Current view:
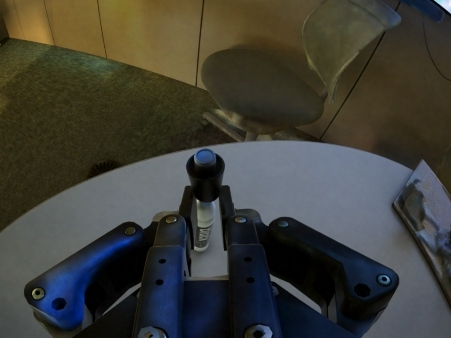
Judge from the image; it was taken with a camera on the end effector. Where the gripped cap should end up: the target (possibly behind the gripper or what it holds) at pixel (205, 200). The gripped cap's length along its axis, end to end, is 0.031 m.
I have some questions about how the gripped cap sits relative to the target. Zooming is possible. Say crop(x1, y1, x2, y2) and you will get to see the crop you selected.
crop(160, 150, 260, 250)
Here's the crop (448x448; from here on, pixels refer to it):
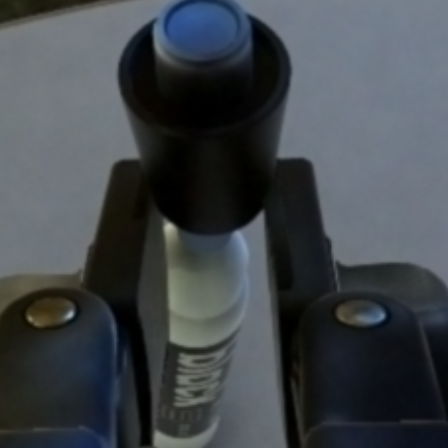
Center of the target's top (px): (204, 227)
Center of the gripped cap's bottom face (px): (210, 186)
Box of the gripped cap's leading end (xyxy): [150, 136, 271, 238]
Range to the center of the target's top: 14.6 cm
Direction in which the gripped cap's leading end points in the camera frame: [-0.03, 0.63, 0.78]
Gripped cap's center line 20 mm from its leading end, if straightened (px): (223, 103)
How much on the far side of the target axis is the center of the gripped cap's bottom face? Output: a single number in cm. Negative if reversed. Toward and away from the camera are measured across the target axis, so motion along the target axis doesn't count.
-0.20
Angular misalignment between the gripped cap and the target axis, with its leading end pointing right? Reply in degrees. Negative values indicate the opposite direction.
6
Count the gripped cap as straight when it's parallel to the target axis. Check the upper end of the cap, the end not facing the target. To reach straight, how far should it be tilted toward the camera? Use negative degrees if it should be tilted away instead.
5°
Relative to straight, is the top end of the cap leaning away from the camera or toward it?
It leans 5 degrees away from the camera.
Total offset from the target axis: 0.20 cm
